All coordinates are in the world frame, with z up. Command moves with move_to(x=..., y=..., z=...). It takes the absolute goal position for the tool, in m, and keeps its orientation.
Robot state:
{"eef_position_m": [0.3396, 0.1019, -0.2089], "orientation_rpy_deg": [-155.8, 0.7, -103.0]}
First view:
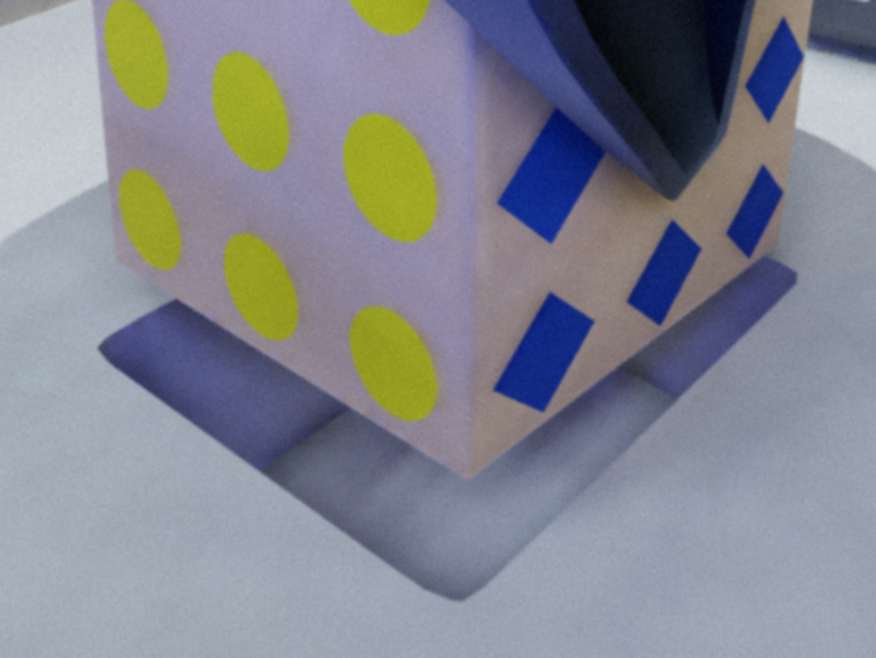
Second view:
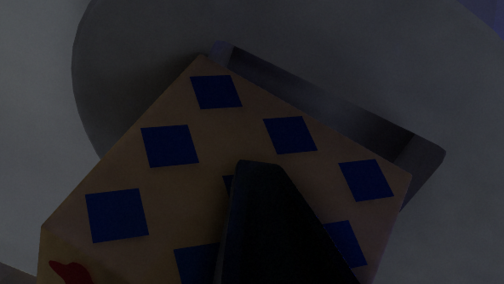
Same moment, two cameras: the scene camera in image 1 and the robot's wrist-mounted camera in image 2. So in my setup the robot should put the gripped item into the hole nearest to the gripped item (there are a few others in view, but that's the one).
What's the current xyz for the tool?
[0.3396, 0.1019, -0.2089]
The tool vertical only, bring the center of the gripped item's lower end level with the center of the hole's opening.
move_to(x=0.3396, y=0.1019, z=-0.2130)
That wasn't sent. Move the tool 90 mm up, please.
move_to(x=0.3396, y=0.1019, z=-0.1189)
